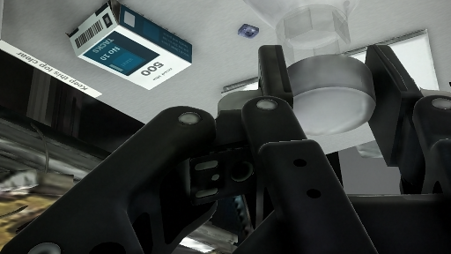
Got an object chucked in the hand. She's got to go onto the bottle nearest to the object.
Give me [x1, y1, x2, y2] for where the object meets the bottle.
[230, 0, 430, 200]
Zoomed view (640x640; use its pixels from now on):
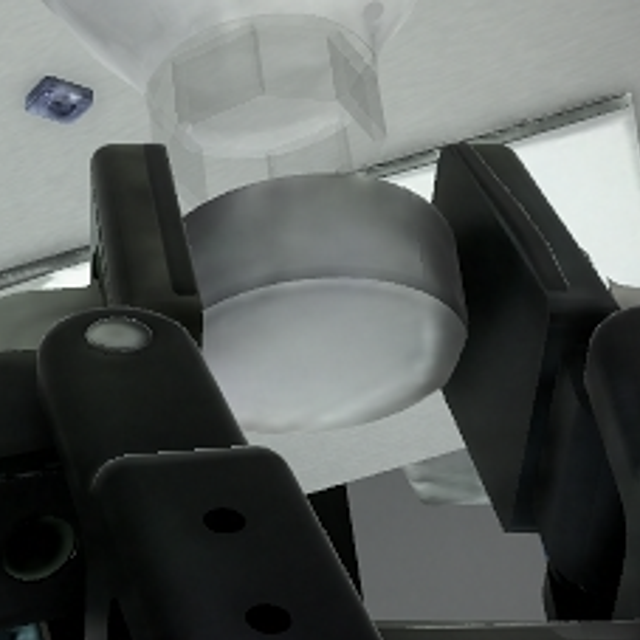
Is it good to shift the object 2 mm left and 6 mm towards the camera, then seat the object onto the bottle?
No. That move goes the wrong way. Tilt the object's back end 2.1° away from the camera, pivoting on its leading end. Shift the object 2 mm left and 6 mm away from the camera. Then guide it straight on.
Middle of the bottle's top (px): [269, 156]
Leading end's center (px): [299, 259]
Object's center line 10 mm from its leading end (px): [309, 347]
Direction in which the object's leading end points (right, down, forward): [0.00, -0.87, 0.49]
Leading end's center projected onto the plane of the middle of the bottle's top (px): [280, 121]
